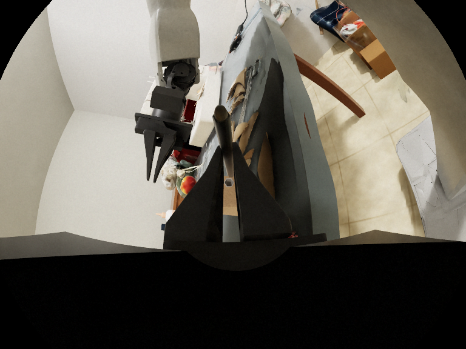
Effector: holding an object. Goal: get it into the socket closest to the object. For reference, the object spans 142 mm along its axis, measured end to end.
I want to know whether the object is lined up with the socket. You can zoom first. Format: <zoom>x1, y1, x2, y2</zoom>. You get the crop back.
<zoom>200, 120, 300, 220</zoom>
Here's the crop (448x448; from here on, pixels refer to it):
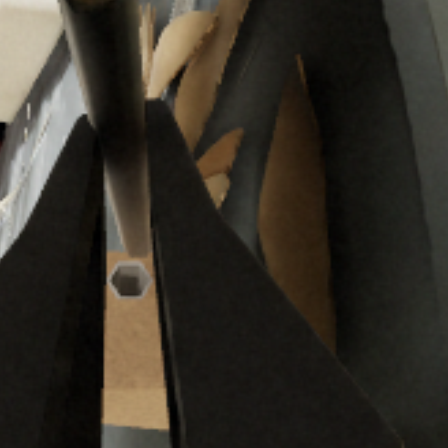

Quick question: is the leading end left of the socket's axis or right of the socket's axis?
Right

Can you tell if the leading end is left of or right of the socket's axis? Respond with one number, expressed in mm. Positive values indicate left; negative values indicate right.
-2.1

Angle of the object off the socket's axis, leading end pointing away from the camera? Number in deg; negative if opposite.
+18

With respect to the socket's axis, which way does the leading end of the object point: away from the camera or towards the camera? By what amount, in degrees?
Away, 18°

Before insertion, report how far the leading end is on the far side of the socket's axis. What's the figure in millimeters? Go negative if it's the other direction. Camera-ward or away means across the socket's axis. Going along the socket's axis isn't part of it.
-3.5

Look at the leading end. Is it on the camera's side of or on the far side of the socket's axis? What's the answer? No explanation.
Camera's side

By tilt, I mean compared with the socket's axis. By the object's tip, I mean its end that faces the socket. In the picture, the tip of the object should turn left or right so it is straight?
left
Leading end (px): [138, 243]
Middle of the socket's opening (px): [129, 280]
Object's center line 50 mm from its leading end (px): [129, 193]
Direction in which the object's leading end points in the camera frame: [0.02, 0.21, 0.98]
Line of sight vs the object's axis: 12°
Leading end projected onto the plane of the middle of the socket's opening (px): [136, 290]
